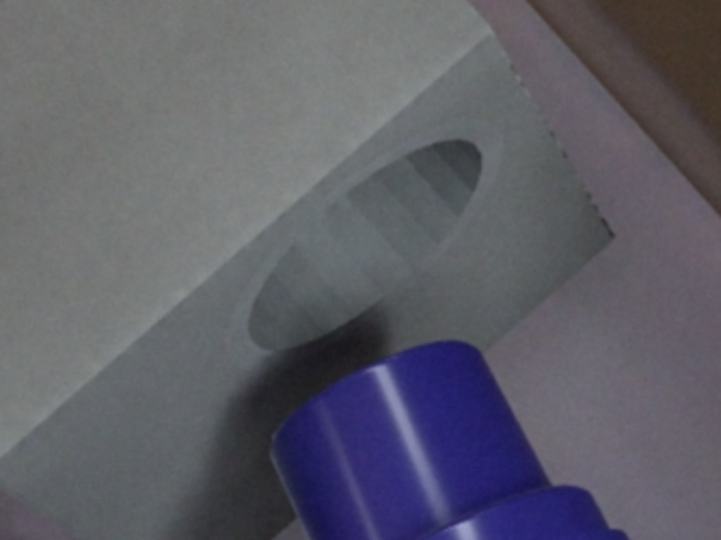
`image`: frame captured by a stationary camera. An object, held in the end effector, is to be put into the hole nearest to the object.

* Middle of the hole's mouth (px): (366, 246)
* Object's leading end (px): (371, 394)
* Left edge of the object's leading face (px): (267, 449)
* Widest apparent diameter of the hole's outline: 298 px
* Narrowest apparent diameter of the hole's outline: 103 px
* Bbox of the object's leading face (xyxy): [265, 335, 476, 453]
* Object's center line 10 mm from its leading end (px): (413, 479)
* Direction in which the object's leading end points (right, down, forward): [-0.44, -0.84, 0.32]
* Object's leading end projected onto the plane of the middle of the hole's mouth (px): (308, 320)
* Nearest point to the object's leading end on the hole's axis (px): (431, 320)
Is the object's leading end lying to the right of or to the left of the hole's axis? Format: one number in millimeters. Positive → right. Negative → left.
-10
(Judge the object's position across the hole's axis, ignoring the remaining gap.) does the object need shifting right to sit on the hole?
yes
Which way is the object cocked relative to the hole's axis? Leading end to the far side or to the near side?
Near side
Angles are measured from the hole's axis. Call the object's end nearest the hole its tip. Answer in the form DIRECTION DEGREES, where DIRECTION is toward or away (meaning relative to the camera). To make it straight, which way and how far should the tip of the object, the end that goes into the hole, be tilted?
away 3
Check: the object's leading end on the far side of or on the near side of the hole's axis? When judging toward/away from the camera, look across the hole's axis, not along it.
Far side
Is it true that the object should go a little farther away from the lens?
No
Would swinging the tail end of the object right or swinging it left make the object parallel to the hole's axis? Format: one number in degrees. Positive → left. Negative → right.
-14
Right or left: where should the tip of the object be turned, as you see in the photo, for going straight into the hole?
left
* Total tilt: 14°
